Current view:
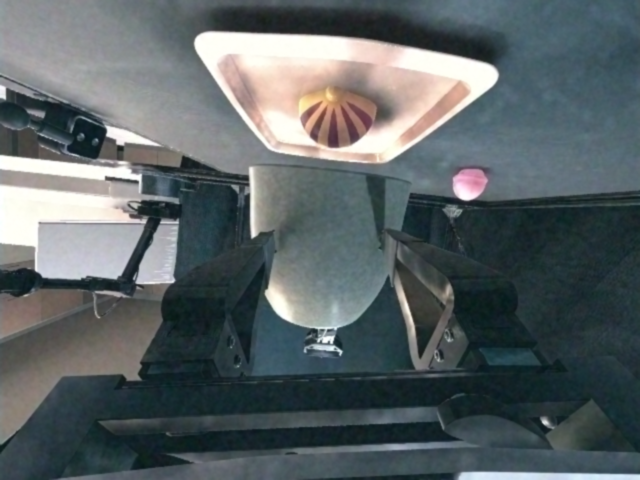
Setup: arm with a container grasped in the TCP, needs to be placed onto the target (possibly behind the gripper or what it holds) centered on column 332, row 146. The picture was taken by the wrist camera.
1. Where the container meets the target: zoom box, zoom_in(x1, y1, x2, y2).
zoom_in(180, 70, 430, 320)
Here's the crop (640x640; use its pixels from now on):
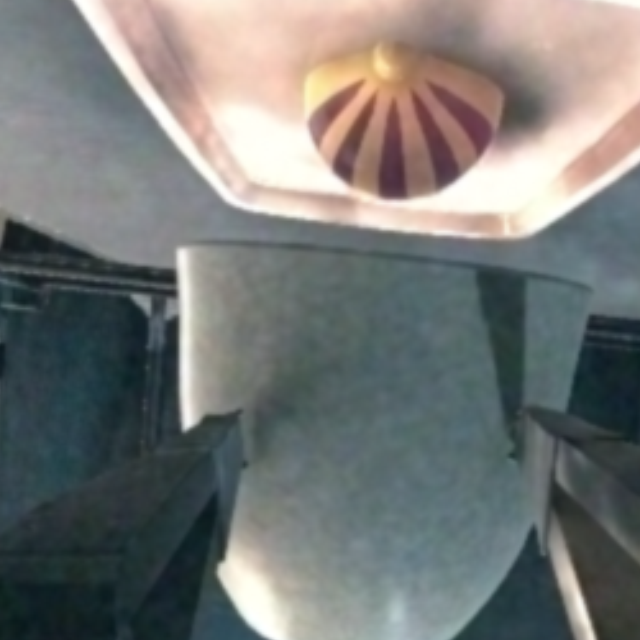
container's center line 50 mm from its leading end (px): (368, 429)
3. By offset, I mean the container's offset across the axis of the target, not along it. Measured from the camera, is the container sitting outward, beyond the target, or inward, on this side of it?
Outward
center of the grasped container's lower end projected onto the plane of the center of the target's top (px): (391, 202)
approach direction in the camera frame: [0.11, -0.99, -0.11]
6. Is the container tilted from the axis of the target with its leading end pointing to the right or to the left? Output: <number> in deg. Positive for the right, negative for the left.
-0.3
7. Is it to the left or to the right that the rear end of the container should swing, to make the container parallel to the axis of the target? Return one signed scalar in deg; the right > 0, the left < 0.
-0.3
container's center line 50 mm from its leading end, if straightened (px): (367, 430)
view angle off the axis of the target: 75.3°
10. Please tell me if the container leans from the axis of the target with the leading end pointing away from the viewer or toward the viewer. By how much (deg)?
toward, 4.2°
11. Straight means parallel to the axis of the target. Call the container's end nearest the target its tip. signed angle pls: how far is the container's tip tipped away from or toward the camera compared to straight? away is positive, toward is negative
-4.2°
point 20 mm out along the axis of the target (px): (383, 264)
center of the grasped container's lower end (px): (384, 270)
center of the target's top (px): (390, 195)
